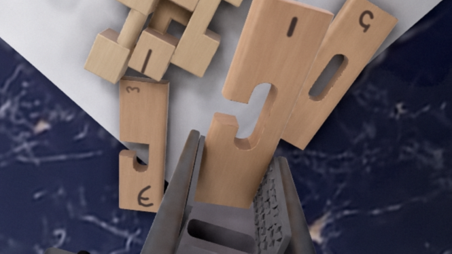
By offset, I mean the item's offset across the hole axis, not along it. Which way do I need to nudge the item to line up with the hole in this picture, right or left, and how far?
Right, 7.0 mm
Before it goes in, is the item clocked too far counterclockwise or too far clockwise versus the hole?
counterclockwise
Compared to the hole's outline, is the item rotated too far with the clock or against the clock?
against
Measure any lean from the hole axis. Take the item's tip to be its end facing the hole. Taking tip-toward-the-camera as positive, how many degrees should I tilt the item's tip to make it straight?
4.2 degrees
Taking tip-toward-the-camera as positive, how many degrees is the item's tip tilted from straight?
-4.2 degrees
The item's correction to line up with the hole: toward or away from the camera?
Toward
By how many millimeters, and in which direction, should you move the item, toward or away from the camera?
1.8 mm toward the camera
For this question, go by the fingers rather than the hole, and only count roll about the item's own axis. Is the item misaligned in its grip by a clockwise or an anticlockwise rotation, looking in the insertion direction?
Anticlockwise
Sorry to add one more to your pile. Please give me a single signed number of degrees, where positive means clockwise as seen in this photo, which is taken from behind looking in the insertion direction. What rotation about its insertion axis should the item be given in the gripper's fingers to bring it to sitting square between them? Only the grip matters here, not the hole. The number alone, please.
12.1
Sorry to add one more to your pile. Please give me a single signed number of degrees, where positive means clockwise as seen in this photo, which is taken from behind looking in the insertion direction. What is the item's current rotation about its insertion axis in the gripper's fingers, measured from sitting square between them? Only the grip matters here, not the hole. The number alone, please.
-12.1
